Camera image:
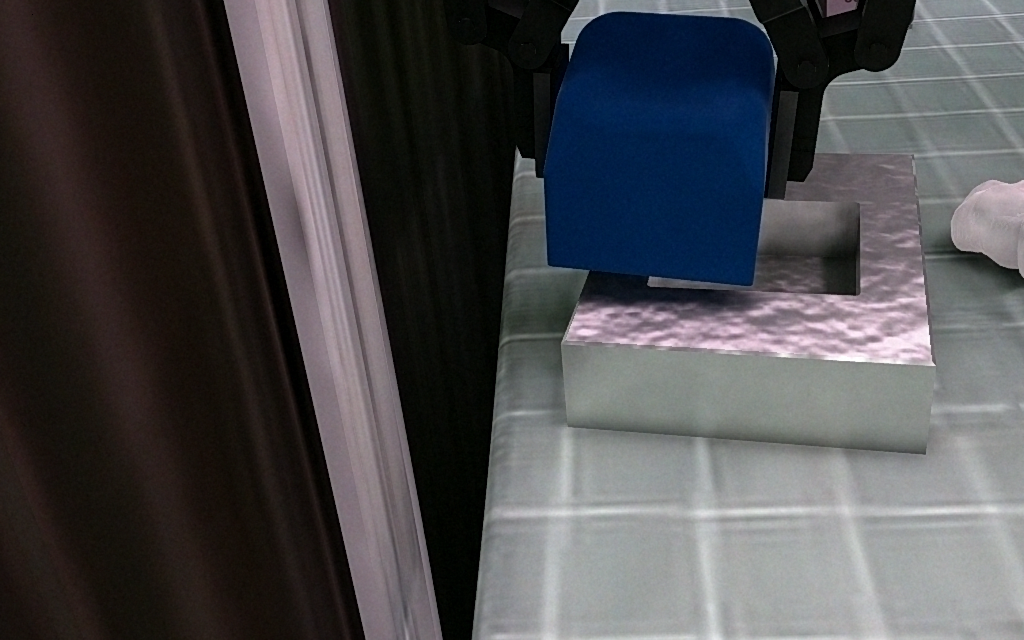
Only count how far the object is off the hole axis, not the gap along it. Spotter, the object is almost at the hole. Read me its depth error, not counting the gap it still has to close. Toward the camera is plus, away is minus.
+11.3 mm
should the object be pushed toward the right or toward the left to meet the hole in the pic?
toward the right
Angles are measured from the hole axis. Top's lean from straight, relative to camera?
12° toward the camera.
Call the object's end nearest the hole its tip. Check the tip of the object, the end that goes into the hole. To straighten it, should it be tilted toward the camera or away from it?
Toward the camera
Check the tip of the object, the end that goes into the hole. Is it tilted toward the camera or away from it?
Away from it
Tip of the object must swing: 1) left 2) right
2
